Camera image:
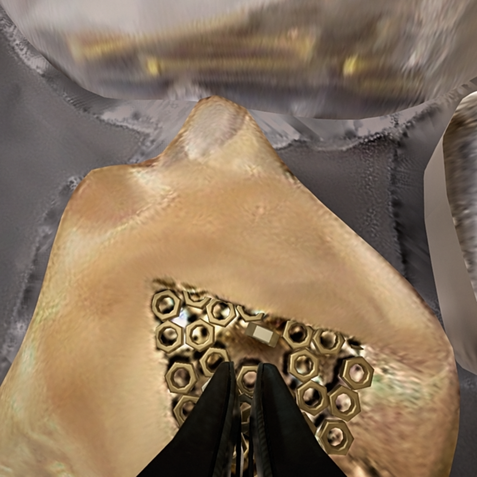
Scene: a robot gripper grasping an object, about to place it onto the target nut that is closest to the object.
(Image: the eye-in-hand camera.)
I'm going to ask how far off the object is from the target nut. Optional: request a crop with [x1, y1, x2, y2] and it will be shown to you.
[150, 317, 310, 477]
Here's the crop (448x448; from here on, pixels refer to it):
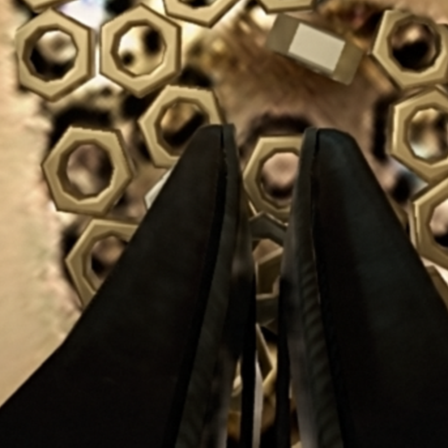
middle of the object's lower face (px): (262, 265)
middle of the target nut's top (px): (223, 363)
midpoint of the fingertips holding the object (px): (262, 192)
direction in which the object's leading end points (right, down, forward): [0.02, 0.32, 0.95]
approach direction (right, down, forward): [0.00, 0.26, 0.97]
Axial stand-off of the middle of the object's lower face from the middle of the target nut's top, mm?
Hard to tell from nearly end-on: about 0 to 13 mm. A look from the side would help.
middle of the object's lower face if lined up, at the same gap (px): (222, 376)
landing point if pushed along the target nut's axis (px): (262, 257)
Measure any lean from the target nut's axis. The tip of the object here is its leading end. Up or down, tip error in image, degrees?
Down 4°
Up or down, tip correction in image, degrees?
Up 4°
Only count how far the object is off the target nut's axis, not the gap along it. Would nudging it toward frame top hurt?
Yes
